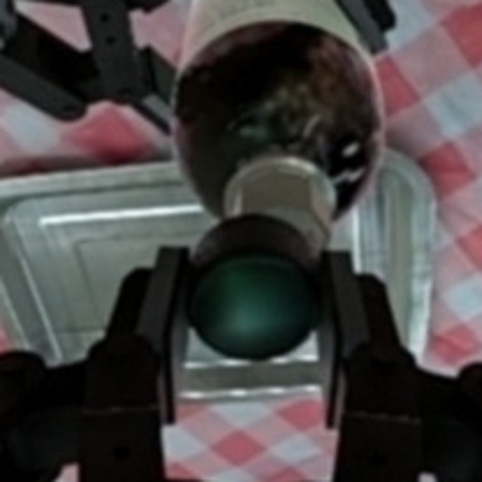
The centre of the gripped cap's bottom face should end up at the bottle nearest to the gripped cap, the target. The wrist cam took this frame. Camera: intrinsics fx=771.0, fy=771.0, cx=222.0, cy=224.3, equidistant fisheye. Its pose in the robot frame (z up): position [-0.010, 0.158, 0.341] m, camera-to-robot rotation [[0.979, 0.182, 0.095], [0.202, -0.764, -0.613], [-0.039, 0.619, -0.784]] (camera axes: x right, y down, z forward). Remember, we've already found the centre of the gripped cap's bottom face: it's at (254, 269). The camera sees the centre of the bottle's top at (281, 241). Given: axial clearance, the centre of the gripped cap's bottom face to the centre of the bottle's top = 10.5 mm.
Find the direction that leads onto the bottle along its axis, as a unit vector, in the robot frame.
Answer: [0.00, 0.00, -1.00]
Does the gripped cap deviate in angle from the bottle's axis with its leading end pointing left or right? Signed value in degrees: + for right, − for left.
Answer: 0
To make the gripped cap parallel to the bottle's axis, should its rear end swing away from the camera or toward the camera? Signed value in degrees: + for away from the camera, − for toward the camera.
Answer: 11
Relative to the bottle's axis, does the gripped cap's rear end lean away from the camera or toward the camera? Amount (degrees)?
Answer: Toward, 11°
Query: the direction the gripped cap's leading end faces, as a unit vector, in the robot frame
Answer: [0.05, -0.18, -0.98]
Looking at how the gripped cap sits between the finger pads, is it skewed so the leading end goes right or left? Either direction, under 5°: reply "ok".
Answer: ok
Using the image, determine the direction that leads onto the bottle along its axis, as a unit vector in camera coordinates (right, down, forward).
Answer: [0.04, -0.62, 0.78]
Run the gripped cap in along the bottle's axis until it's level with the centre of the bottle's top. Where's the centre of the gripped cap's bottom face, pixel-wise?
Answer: (255, 241)
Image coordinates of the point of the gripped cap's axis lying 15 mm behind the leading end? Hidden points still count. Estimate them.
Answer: (253, 305)
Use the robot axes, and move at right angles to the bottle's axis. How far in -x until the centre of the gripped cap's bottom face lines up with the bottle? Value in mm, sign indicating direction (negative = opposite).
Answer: -6
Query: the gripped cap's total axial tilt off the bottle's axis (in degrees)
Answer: 11°
